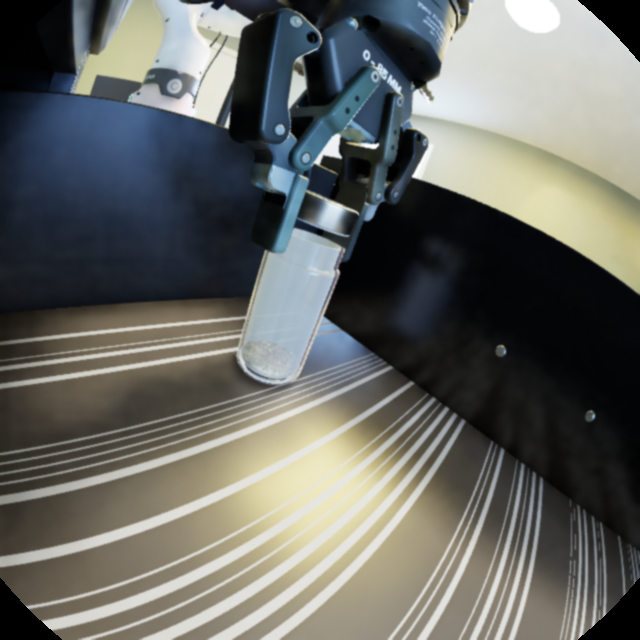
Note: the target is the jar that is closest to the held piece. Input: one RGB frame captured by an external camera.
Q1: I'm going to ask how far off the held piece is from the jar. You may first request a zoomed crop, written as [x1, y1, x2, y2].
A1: [210, 150, 360, 300]
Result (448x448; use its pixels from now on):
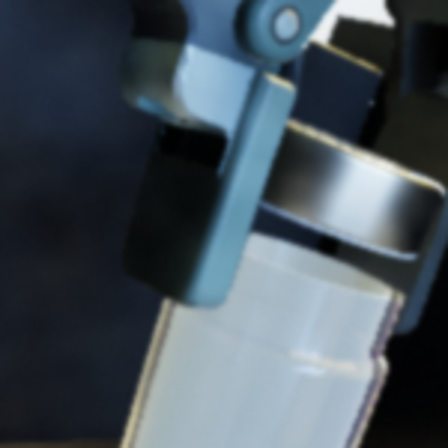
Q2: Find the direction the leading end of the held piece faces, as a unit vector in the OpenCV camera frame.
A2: [-0.39, 0.82, 0.41]
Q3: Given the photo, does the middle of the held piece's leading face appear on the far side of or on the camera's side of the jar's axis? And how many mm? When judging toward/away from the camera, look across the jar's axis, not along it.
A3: Hard to tell from this view: somewhere between 10 mm to the camera's side and 2 mm to the far side. A closer look or another angle would help.
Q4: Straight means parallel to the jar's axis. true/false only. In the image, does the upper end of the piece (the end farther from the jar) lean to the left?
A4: false
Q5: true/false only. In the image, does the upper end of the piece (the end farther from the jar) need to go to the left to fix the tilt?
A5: true
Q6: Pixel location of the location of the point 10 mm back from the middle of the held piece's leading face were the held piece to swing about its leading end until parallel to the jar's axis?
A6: [321, 156]
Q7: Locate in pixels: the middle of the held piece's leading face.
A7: [302, 207]
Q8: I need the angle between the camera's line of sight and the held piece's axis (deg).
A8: 83.7°
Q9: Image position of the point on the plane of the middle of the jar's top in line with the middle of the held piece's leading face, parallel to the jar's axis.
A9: [264, 314]
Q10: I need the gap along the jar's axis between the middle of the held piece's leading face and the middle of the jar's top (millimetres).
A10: 21 mm
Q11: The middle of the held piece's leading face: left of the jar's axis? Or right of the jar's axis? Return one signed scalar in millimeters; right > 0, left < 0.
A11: -3
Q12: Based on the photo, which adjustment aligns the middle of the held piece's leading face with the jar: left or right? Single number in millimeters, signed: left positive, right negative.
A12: -3
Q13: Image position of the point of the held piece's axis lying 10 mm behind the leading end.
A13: [324, 157]
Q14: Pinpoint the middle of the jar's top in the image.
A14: [281, 319]
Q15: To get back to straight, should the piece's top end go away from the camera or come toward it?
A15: Away
